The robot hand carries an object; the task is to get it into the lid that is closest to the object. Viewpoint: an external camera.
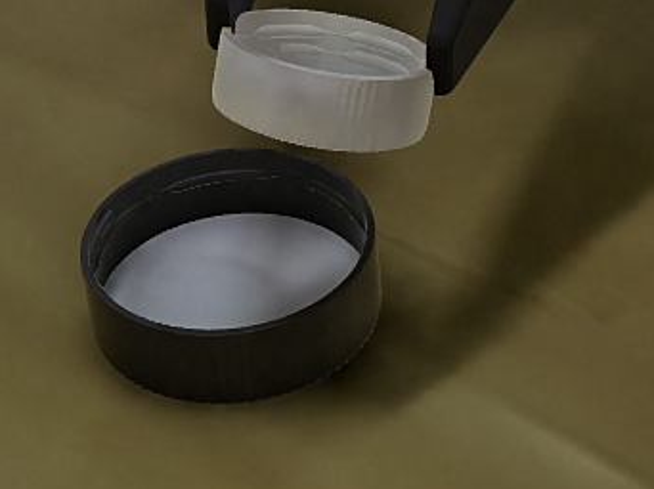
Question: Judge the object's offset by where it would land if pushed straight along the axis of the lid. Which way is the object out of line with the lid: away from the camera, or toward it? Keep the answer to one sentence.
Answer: It is out of line toward the camera.
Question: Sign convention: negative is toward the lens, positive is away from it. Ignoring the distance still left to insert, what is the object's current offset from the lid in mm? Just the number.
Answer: -15.4
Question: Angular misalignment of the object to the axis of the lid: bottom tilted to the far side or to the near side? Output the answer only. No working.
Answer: Near side
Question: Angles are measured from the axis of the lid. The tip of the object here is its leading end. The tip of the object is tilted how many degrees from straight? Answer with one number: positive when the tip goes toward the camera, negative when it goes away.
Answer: +19°
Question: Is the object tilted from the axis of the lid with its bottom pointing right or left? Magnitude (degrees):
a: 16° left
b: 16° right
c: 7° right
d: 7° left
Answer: a
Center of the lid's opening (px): (227, 238)
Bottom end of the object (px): (318, 117)
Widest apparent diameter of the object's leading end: 218 px
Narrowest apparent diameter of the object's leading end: 64 px
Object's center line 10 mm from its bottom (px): (329, 49)
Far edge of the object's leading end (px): (302, 83)
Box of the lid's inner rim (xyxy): [87, 151, 367, 329]
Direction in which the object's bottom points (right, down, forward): [-0.15, 0.94, 0.31]
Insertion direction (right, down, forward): [0.12, 0.78, 0.61]
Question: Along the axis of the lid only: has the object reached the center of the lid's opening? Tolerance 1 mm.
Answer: No
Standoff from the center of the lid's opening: 31.8 mm
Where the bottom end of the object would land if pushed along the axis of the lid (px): (337, 292)
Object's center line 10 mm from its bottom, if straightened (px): (311, 60)
